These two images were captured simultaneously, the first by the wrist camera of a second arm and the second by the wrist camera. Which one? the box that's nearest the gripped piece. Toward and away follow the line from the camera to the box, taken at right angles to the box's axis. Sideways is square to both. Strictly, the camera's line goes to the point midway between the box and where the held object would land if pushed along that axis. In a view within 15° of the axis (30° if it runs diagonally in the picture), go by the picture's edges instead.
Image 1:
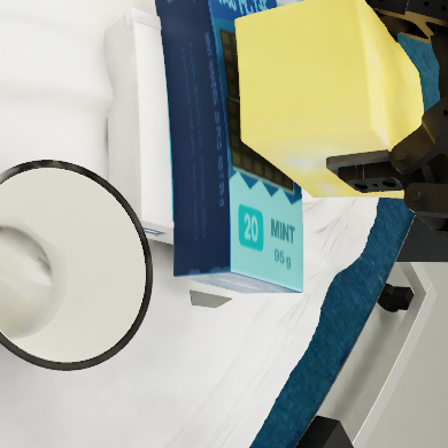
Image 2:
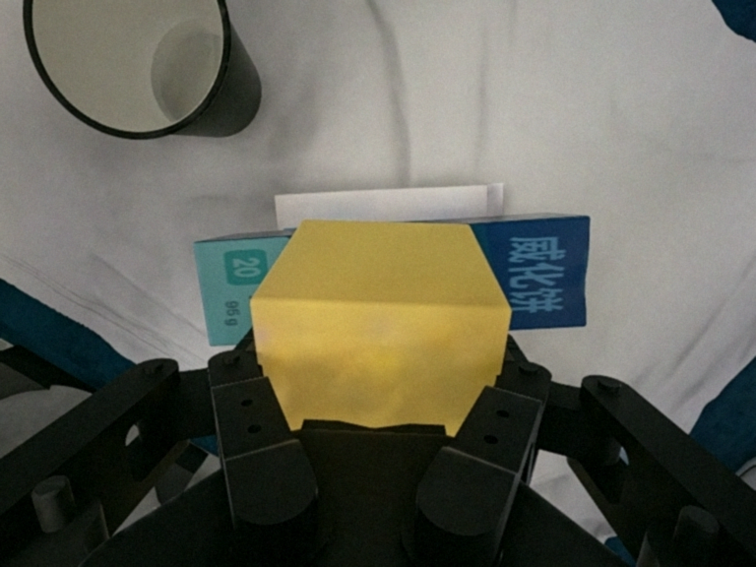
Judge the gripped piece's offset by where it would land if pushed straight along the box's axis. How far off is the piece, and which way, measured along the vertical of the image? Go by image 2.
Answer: 2 mm toward the bottom
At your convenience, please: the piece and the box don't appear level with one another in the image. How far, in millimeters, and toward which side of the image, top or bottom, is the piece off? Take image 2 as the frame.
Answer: Toward the bottom, 2 mm
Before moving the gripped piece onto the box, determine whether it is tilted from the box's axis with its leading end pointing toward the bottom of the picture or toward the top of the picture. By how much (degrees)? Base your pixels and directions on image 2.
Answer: Up, 15°
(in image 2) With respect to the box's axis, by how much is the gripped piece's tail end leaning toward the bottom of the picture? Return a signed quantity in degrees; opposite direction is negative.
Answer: 15
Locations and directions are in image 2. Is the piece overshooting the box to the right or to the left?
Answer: left
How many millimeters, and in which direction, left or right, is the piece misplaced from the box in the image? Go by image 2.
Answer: 3 mm, left
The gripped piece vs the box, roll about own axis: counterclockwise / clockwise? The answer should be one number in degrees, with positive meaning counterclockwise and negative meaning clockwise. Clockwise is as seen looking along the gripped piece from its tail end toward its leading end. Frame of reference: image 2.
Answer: -6
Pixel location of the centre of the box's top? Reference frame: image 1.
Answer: [261, 107]
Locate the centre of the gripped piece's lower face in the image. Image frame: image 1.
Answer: [278, 109]
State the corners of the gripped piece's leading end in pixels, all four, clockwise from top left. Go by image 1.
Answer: [232, 18], [308, 84], [313, 198], [239, 141]
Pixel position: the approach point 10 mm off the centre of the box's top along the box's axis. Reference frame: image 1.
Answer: [273, 103]
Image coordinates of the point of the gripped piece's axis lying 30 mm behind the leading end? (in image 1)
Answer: [327, 102]
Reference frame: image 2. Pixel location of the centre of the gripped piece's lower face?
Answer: [382, 294]
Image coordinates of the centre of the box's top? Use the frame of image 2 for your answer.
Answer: [389, 284]
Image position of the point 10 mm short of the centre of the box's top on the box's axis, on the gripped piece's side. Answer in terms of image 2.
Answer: [389, 289]
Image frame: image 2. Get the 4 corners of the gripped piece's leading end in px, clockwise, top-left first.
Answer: [301, 218], [469, 223], [451, 360], [310, 354]
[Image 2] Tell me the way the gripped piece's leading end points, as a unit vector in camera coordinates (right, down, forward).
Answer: [0.03, -0.44, 0.90]
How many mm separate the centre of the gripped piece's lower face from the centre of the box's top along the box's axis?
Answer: 11 mm
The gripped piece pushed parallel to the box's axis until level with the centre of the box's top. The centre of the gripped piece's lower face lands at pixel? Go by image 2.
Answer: [383, 289]
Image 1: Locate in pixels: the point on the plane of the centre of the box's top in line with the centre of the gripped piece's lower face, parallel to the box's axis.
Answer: [265, 114]
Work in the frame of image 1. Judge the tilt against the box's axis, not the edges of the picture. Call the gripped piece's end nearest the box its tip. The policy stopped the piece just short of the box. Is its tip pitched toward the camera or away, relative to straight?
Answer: Its tip is pitched toward the camera.
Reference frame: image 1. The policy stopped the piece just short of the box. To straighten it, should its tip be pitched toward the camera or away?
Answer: Its tip should be pitched away from the camera.
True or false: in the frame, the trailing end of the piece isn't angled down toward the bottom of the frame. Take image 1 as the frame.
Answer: False
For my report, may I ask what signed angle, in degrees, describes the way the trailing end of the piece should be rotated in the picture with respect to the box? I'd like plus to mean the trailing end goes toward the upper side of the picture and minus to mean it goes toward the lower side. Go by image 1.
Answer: +8°
